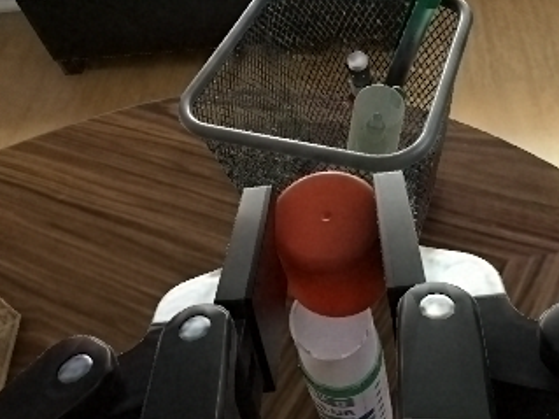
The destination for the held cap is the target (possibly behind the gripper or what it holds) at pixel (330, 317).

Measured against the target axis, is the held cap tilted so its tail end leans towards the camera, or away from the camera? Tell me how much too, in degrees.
towards, 1°
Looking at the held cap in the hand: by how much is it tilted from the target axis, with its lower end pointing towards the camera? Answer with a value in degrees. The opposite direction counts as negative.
-1
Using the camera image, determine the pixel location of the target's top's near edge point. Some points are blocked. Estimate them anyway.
[339, 359]
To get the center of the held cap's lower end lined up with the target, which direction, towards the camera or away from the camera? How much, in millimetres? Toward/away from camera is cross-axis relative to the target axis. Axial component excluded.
away, 2.1 mm
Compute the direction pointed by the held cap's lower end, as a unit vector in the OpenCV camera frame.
[0.19, 0.70, 0.69]
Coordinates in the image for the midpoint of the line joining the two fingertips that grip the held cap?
[329, 215]
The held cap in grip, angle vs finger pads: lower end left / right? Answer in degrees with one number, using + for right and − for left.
-1
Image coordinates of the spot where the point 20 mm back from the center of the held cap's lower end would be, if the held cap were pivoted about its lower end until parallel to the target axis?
[327, 218]
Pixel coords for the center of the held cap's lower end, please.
[338, 265]
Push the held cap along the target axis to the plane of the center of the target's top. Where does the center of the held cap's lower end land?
[350, 320]
